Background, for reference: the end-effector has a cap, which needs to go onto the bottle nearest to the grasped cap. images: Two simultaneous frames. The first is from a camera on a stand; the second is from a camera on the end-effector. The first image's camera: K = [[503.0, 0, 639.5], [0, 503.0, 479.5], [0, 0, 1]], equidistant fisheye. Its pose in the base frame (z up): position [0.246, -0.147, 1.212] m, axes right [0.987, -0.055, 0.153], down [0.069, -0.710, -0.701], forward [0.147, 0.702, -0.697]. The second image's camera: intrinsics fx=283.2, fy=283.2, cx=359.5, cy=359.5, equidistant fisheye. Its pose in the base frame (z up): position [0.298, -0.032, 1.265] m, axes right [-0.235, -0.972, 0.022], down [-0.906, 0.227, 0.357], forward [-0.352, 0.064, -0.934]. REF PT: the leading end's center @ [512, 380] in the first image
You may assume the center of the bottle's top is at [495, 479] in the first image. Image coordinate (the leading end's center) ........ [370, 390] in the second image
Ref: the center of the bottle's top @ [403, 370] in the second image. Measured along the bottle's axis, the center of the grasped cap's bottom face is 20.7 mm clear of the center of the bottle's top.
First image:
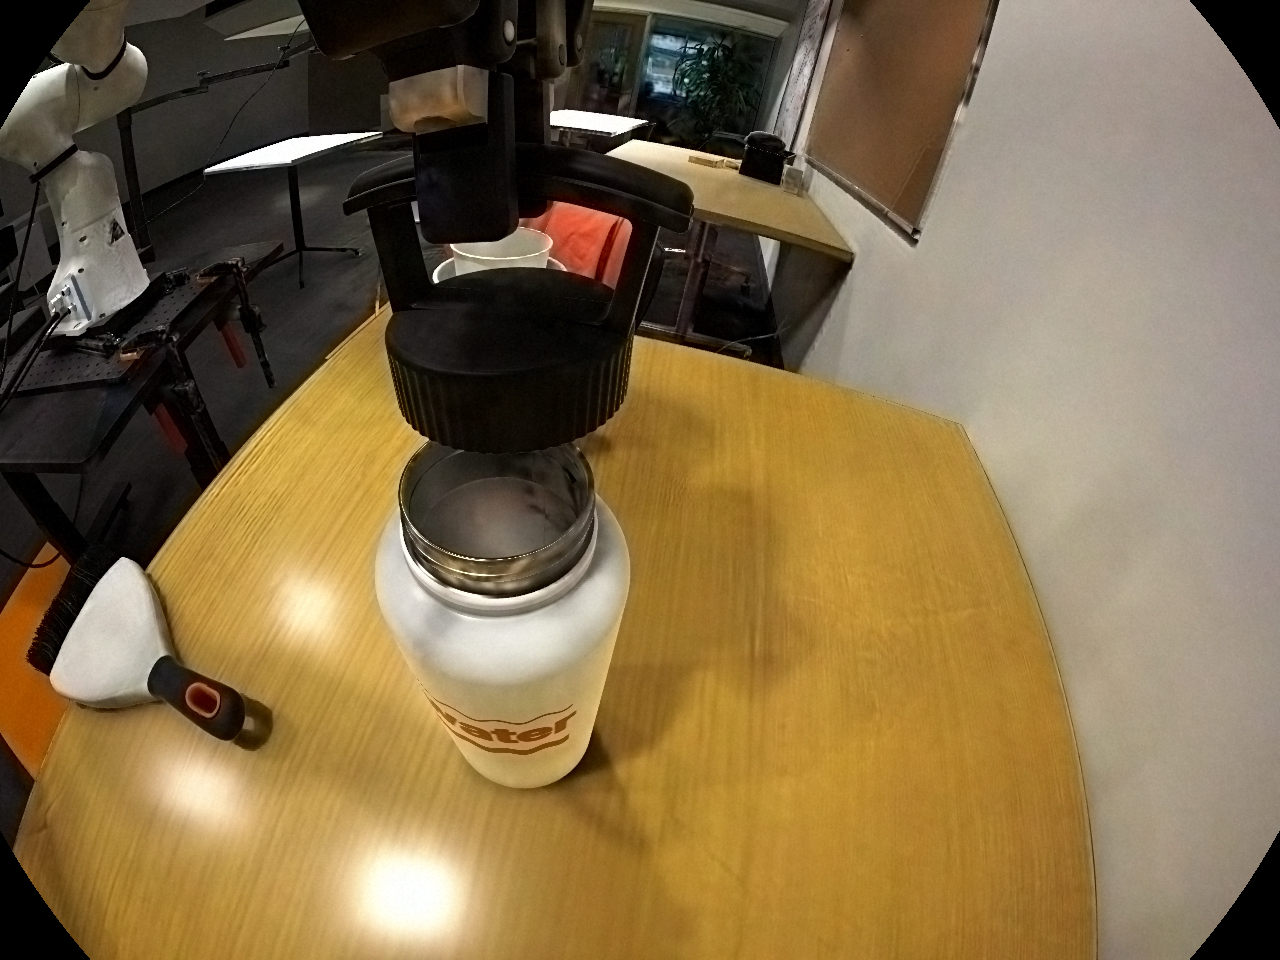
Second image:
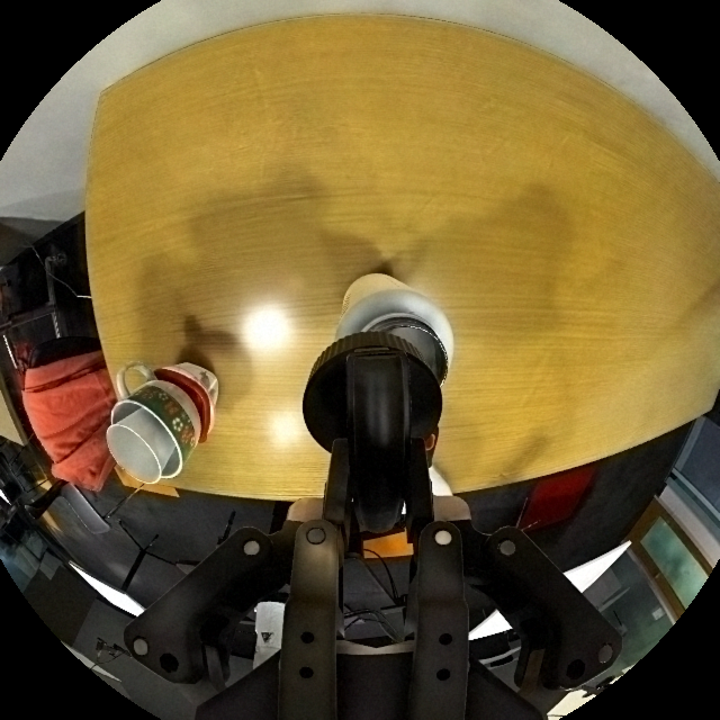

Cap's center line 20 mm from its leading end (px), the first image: [509, 319]
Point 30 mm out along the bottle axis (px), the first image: [490, 395]
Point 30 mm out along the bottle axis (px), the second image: [412, 393]
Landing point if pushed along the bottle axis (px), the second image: [369, 374]
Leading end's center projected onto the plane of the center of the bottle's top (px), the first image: [512, 433]
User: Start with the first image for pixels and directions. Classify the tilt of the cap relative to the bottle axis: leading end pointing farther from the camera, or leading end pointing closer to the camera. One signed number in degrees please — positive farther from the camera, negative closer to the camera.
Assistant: -1
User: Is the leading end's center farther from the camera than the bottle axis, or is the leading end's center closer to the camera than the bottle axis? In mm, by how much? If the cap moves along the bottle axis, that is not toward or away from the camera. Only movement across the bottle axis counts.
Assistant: 20.1 mm farther
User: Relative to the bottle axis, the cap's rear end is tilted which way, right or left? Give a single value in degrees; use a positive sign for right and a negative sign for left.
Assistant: -3
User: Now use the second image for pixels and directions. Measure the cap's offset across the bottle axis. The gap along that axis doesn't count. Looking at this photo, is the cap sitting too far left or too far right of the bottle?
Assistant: It's sitting too far left.
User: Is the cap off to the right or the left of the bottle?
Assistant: It's off to the left.
